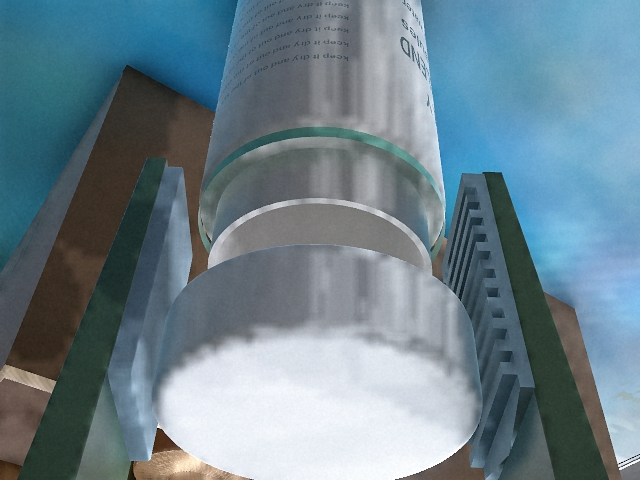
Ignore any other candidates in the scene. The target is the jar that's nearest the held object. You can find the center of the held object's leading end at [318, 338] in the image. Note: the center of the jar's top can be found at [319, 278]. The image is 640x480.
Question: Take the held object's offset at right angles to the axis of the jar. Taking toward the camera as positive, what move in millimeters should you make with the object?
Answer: -7.5 mm

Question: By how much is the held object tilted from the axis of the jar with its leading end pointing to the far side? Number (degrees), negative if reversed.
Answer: -1
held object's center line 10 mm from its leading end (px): [317, 391]
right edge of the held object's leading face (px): [469, 343]
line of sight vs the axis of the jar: 51 degrees
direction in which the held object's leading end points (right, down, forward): [0.02, -0.75, 0.66]
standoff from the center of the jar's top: 19.1 mm
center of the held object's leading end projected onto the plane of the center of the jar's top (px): [321, 252]
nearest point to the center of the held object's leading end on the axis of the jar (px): [316, 363]
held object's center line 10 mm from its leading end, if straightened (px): [316, 390]
